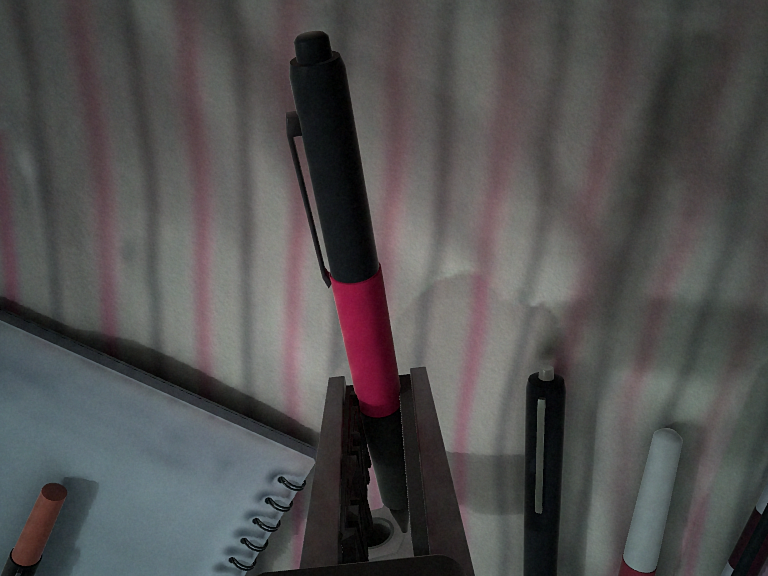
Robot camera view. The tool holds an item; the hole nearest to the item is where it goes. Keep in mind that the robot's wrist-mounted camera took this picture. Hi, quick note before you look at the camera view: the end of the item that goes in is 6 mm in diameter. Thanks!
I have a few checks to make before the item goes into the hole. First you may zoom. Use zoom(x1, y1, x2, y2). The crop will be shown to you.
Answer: zoom(350, 406, 520, 576)
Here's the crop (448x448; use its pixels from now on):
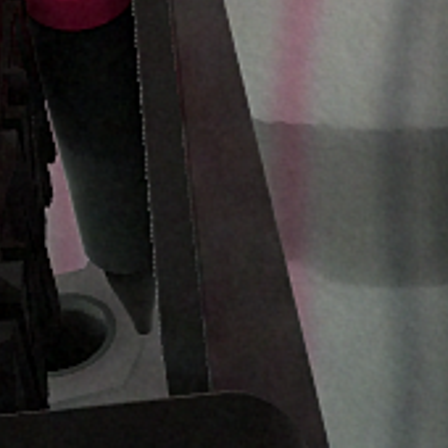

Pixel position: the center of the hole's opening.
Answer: [58, 334]

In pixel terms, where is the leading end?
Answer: [144, 326]

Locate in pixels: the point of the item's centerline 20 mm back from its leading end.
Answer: [122, 212]

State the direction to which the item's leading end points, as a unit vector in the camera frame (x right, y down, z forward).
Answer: [0.13, 0.80, 0.58]

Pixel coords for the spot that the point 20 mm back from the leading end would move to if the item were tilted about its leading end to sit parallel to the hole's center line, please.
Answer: [112, 174]

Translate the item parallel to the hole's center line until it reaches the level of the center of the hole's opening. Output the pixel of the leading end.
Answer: [144, 331]

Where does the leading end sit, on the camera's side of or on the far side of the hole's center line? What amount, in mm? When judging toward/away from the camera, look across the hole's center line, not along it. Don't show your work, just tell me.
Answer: 2.8 mm to the camera's side

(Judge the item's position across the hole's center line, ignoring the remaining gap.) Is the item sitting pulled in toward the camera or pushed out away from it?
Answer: Pulled in toward the camera, 2.8 mm.

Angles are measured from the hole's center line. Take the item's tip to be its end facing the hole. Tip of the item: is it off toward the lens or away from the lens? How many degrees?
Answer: Away from the lens, 16°

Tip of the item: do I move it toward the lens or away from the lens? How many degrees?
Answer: Toward the lens, 16°

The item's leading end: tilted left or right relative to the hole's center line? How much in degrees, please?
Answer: 0°
